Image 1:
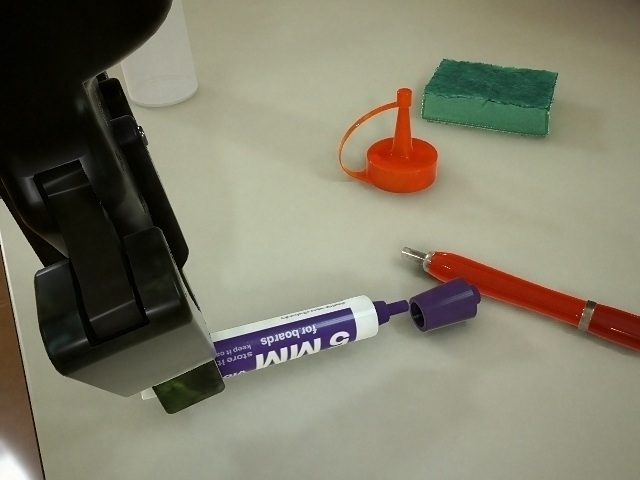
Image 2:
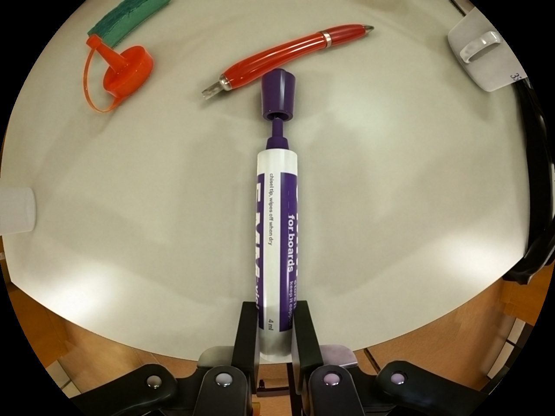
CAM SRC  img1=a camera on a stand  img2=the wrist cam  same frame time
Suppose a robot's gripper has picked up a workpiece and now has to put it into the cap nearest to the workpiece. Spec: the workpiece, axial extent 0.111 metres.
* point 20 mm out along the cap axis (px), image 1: (375, 329)

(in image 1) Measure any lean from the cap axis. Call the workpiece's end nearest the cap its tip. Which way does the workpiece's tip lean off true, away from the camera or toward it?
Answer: Away

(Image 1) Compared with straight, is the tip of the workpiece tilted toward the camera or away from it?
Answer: The tip is tilted 5° away from the camera.
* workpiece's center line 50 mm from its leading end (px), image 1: (297, 334)
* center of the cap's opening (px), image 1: (417, 314)
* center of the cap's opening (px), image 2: (277, 116)
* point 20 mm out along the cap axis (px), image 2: (277, 154)

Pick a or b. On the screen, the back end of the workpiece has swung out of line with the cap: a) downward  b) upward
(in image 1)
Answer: b

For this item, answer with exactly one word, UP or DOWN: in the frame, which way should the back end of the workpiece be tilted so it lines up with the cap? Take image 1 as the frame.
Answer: DOWN
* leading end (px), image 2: (277, 117)
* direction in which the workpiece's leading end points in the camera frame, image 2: [0.01, -1.00, 0.07]
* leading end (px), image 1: (409, 304)
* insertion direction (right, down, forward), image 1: [0.92, -0.28, 0.27]
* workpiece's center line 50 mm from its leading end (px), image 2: (276, 227)
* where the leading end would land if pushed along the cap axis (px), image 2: (277, 110)
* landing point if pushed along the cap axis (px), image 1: (417, 301)
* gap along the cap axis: 4 mm

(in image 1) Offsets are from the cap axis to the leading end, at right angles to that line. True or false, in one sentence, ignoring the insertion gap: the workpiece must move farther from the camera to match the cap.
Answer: True, it must move farther from the camera.

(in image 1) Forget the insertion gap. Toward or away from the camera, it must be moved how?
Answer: Away from the camera
